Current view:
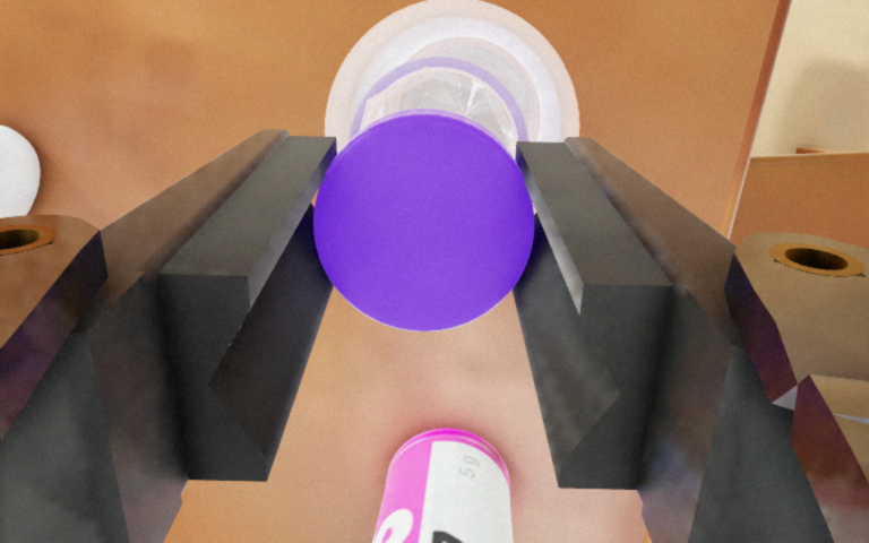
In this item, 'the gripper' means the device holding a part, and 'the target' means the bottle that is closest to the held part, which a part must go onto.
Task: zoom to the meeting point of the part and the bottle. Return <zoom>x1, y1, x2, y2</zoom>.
<zoom>280, 0, 780, 500</zoom>
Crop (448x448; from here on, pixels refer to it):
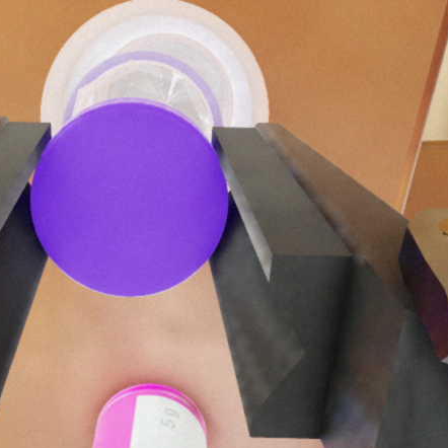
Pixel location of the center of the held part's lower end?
[130, 192]
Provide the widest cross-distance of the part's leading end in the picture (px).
185
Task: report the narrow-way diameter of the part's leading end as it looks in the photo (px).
182
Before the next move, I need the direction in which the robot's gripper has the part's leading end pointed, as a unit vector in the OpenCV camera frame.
[0.00, -0.26, 0.97]
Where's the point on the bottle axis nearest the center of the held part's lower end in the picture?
[137, 141]
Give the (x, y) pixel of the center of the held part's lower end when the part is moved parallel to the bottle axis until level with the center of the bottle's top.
[132, 188]
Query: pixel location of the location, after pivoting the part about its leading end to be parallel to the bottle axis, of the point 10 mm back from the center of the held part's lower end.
[125, 202]
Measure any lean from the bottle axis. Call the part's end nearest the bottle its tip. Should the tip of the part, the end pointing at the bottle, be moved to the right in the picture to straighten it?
Yes
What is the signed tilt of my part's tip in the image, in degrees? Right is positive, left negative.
-4°
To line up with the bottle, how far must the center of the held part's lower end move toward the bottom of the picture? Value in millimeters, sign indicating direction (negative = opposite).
-9
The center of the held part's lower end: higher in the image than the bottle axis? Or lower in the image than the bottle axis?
Lower
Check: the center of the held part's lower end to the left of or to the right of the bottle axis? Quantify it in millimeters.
1 mm left
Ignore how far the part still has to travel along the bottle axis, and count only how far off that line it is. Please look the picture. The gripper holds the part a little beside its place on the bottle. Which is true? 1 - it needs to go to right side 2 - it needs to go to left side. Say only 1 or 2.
1
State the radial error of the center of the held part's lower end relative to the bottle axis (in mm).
9
